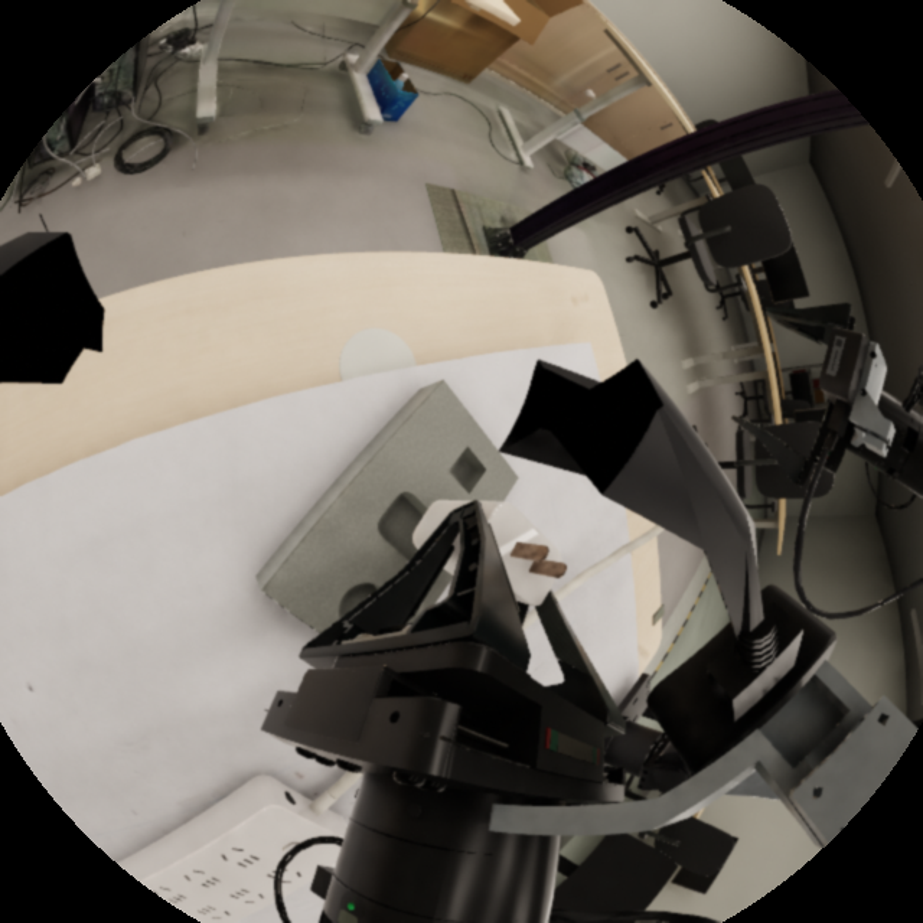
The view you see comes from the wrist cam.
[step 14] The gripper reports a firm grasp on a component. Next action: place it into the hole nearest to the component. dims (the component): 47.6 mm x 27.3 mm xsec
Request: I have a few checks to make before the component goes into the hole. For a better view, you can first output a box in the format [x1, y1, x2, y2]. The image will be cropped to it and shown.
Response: [310, 330, 630, 650]
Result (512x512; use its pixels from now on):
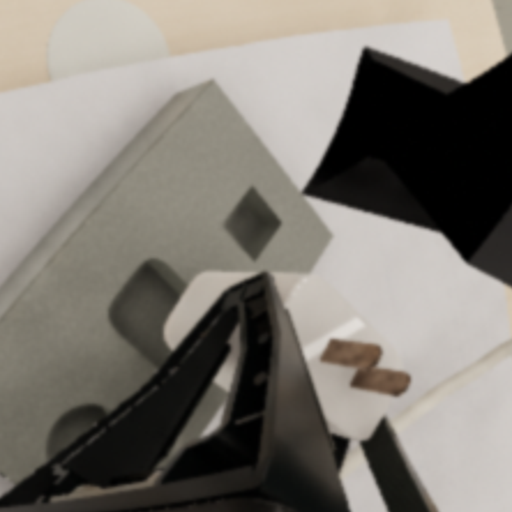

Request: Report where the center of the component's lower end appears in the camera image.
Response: (230, 342)

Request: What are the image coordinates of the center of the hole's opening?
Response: (175, 329)

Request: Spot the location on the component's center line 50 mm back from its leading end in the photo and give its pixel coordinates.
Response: (344, 363)

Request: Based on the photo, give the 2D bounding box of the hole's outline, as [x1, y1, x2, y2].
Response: [99, 248, 241, 402]

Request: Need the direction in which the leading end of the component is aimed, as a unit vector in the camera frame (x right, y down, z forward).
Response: [-0.57, 0.07, 0.81]

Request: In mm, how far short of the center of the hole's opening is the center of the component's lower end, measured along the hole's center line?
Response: 20.4 mm

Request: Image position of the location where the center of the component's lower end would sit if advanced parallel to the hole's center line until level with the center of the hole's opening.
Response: (194, 333)

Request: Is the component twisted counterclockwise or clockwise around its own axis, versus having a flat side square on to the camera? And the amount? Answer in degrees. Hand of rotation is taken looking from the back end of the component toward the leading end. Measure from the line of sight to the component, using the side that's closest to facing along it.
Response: clockwise, 23°

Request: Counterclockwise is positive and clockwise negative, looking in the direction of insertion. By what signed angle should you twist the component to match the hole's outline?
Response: -5°

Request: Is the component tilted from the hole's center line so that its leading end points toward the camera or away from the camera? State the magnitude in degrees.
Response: away, 3°

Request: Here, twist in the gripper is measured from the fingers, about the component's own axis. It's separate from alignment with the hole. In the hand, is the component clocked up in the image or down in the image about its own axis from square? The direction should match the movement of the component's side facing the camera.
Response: down

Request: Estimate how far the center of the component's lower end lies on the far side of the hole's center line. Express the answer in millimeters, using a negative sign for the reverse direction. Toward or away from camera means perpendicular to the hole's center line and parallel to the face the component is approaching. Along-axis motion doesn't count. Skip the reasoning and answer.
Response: +7.8

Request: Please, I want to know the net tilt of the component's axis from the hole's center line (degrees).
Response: 3°
